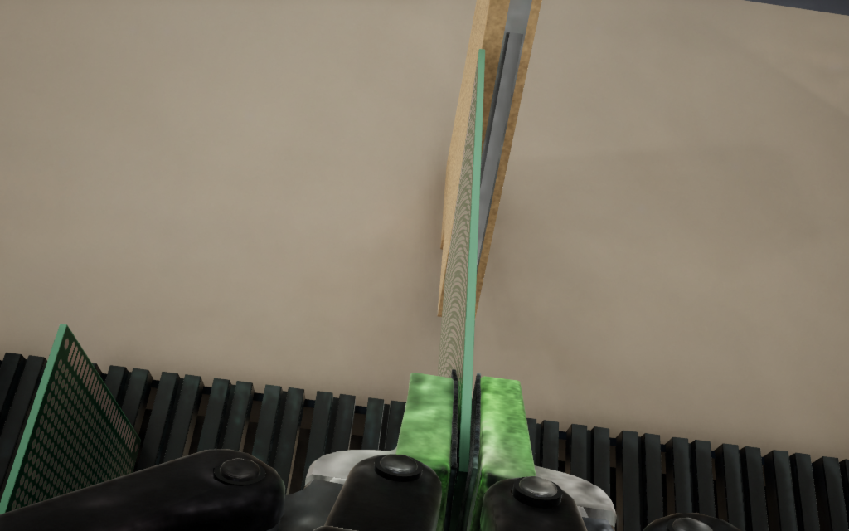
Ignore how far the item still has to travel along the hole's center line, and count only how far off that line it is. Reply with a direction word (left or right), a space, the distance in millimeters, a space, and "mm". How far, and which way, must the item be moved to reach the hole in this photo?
right 7.0 mm
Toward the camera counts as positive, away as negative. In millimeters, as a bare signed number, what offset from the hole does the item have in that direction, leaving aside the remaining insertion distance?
-2.3
